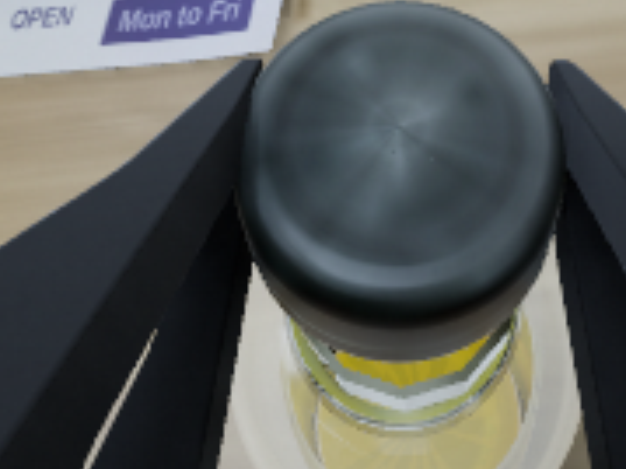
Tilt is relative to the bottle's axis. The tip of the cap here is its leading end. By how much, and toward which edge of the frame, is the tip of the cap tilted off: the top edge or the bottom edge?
5° toward the bottom edge
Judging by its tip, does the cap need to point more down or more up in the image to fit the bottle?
up
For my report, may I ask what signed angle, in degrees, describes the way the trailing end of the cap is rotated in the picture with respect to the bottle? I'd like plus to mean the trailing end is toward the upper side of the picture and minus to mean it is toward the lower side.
+5°
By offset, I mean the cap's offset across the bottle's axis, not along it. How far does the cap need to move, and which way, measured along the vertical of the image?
3.8 mm toward the bottom
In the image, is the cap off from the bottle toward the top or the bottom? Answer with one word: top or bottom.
top
